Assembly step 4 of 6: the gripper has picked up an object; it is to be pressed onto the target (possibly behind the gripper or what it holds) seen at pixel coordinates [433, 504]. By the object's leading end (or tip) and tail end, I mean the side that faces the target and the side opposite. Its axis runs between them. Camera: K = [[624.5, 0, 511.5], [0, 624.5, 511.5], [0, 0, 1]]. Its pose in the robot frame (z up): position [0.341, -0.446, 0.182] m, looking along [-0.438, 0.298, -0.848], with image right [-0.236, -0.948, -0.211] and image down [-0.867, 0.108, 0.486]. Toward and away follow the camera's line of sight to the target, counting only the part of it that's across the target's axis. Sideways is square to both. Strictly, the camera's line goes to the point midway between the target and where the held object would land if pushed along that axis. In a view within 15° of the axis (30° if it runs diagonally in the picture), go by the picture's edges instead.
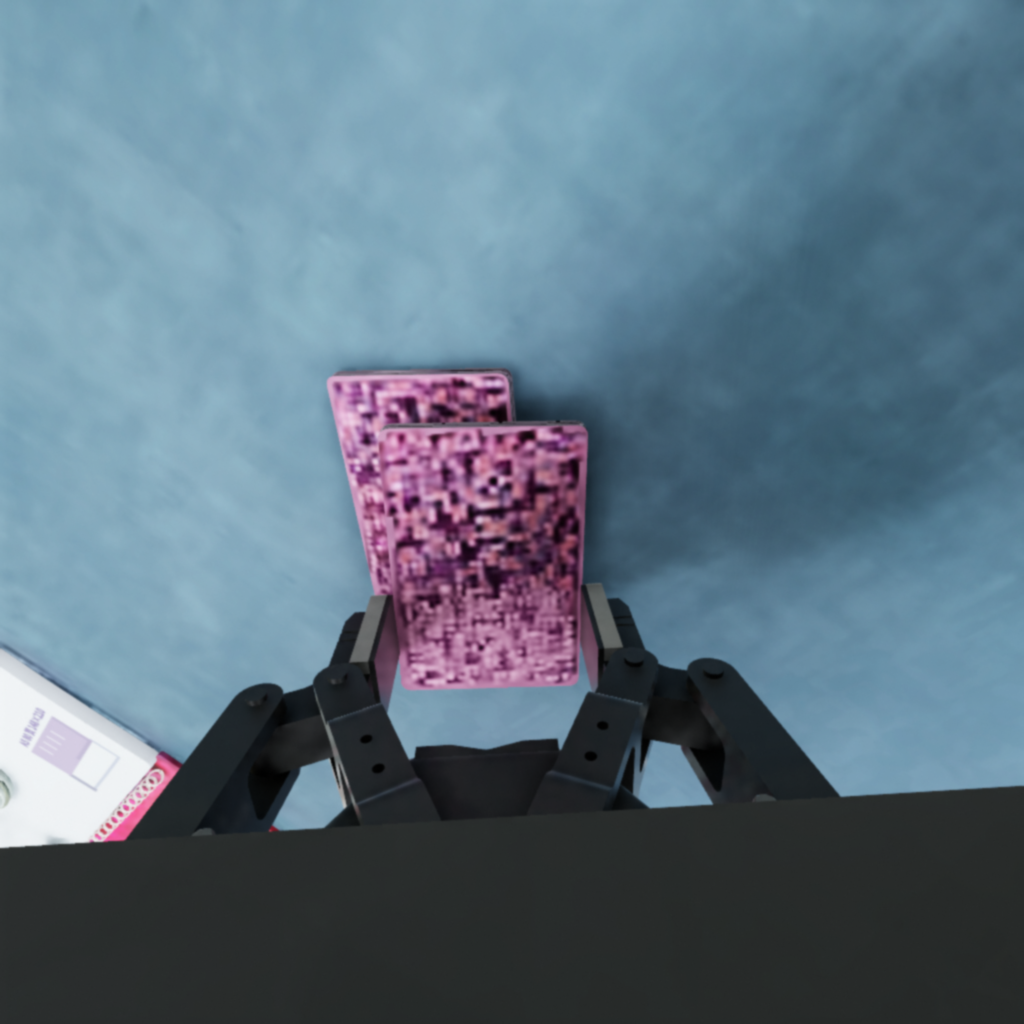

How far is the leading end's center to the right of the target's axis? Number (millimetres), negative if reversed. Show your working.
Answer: Leading end at (487, 560), target at (433, 504)
Gap along the axis ≈ 16.4 mm
Pushed straight on, it lands at (498, 534)
Its miss has a component of 71.1 px right
Scale that way ≈ 2.95 px/mm
Offset = 71.1 / 2.95 = 24.1 mm
Final answer: 24.1
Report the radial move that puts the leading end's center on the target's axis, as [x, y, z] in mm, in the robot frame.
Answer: [13.9, 19.8, 0.0]
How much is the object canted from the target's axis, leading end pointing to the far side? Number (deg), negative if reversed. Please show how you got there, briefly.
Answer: Leading end at (487, 560)
10 mm back along its center line: (486, 575)
If it were straight, that would be at (478, 578)
The difference has a component of 5.6 px to the near side
At about 2.61 px/mm, that's 5.6 / 2.61 = 2.1 mm
Its tail end leans asin(2.1 / 10) = 12° that way, so its leading end points to the far side
Final answer: 12
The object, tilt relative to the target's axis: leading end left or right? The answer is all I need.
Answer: Left
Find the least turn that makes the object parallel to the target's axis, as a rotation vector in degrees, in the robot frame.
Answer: [-15, -3, 0]
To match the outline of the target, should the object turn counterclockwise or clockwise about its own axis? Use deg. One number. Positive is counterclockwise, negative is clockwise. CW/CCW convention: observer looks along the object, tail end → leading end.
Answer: 3
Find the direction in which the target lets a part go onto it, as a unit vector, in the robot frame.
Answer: [0.00, 0.00, -1.00]
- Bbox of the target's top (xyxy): [323, 372, 528, 617]
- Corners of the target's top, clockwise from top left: (323, 375), (508, 372), (528, 617), (376, 605)
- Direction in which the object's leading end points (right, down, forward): [-0.03, -0.39, 0.92]
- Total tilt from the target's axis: 16°
